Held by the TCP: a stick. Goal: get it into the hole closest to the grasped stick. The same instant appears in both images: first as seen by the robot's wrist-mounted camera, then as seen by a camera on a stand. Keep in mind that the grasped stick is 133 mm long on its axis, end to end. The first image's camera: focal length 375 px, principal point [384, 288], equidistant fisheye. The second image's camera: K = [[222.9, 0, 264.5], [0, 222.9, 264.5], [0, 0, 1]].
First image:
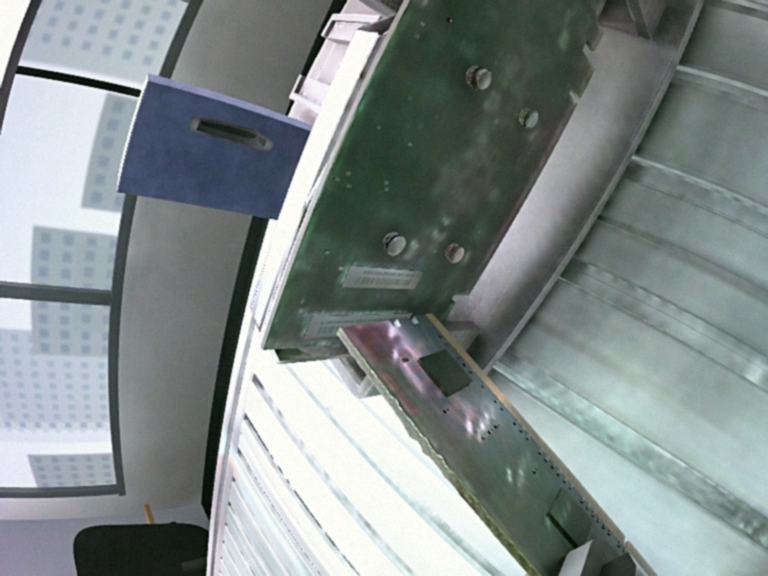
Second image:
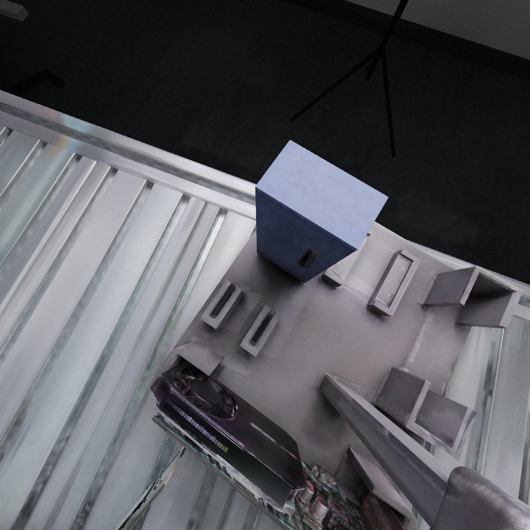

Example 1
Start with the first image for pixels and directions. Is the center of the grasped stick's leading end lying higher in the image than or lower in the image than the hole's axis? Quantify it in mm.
Lower, 2 mm

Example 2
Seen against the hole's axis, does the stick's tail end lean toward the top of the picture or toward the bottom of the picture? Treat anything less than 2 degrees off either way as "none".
Down

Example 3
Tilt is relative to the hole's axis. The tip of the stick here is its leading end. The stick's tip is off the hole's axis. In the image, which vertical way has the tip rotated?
Up

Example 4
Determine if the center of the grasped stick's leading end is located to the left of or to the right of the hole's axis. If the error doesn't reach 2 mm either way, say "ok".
ok

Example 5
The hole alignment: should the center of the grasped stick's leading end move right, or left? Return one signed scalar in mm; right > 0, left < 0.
-1

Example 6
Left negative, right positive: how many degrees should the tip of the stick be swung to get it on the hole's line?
4°

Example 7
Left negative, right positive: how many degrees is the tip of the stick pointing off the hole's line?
-4°
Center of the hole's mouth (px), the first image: [233, 133]
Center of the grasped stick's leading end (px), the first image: [391, 321]
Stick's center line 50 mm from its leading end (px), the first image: [552, 513]
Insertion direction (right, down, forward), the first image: [-0.54, -0.59, 0.60]
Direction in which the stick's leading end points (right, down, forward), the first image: [-0.58, -0.69, 0.44]
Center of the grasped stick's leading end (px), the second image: [179, 458]
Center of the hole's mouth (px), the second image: [307, 259]
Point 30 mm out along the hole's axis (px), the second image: [282, 300]
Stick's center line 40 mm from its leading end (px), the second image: [130, 518]
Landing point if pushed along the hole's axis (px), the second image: [305, 259]
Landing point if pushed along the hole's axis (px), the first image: [236, 135]
